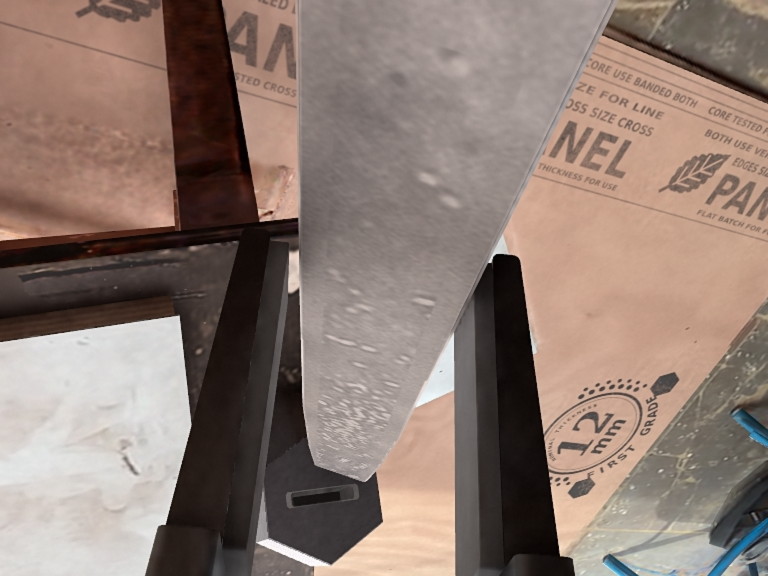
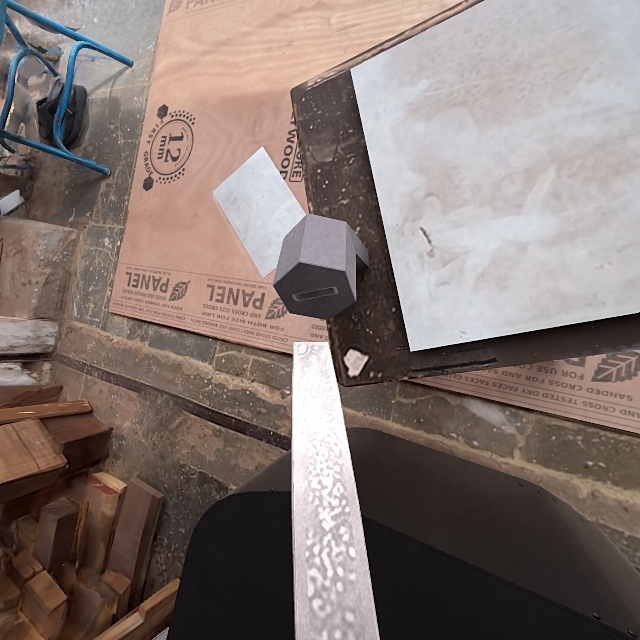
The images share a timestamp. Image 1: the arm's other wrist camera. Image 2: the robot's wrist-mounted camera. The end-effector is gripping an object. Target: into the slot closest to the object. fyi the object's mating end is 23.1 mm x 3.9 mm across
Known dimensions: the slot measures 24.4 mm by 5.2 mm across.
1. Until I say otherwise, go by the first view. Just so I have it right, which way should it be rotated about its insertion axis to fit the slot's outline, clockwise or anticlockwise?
Anticlockwise

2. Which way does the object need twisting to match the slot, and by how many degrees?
Counterclockwise, 27°

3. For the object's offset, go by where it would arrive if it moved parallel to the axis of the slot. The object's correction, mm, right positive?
-0.8 mm

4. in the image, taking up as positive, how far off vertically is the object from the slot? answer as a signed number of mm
+6.4 mm

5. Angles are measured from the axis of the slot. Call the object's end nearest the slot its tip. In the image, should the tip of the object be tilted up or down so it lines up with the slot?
up

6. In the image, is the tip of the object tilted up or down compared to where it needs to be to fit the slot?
down

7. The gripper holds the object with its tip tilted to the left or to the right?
The tip is tilted to the right.

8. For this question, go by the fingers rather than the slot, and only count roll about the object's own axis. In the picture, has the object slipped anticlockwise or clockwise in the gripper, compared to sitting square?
clockwise
